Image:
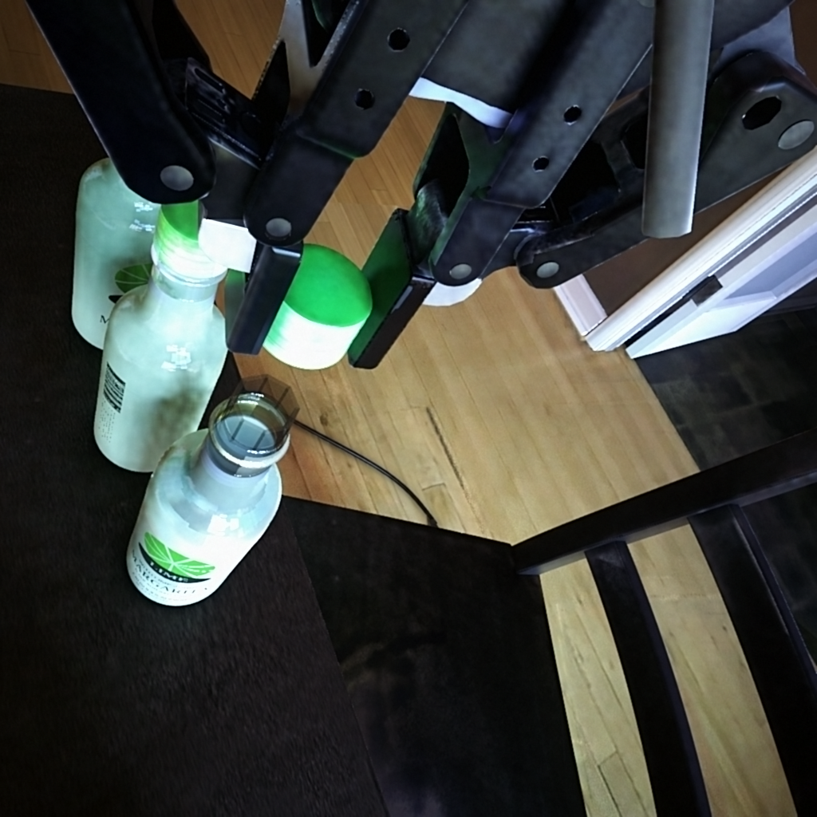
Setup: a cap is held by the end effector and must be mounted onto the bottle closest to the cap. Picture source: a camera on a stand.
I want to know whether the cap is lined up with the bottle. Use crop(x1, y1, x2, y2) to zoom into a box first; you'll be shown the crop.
crop(160, 230, 400, 470)
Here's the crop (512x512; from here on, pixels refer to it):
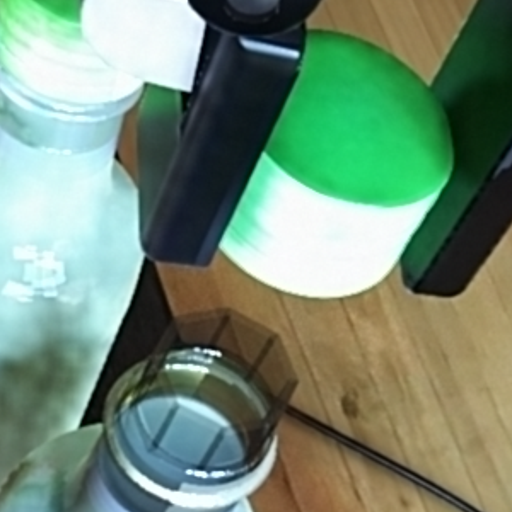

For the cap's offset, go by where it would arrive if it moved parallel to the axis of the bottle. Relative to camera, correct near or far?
Near

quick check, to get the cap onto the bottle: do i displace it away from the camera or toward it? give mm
toward the camera, 5 mm

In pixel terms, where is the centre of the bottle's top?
(226, 369)

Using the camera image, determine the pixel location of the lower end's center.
(301, 208)

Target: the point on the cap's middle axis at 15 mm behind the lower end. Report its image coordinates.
(343, 129)

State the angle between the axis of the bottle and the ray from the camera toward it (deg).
33°

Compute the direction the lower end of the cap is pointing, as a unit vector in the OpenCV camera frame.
[-0.45, 0.49, 0.75]

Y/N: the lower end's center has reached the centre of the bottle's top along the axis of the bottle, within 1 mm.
no

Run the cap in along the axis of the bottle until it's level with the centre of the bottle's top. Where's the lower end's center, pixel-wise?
(228, 340)
